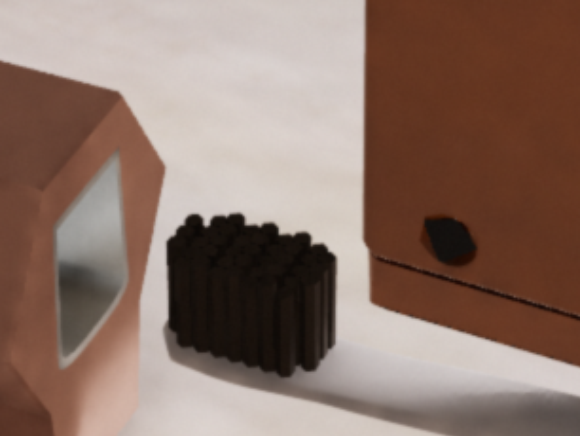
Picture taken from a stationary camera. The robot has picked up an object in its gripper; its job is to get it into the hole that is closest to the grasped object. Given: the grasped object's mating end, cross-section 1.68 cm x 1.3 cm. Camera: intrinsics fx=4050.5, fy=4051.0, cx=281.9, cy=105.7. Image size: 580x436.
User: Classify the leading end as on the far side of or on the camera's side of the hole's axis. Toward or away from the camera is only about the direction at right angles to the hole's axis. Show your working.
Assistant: Leading end at (169, 279), hole at (90, 261)
Gap along the axis ≈ 12.0 mm
Pushed straight in, it lands at (79, 254)
Its miss has a component of 12.0 px towards the camera
Scale that way ≈ 3.18 px/mm
Offset = 12.0 / 3.18 = 3.8 mm
=> camera's side
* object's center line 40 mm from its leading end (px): (475, 369)
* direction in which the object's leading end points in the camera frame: [-0.90, -0.25, 0.35]
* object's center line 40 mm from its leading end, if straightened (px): (476, 365)
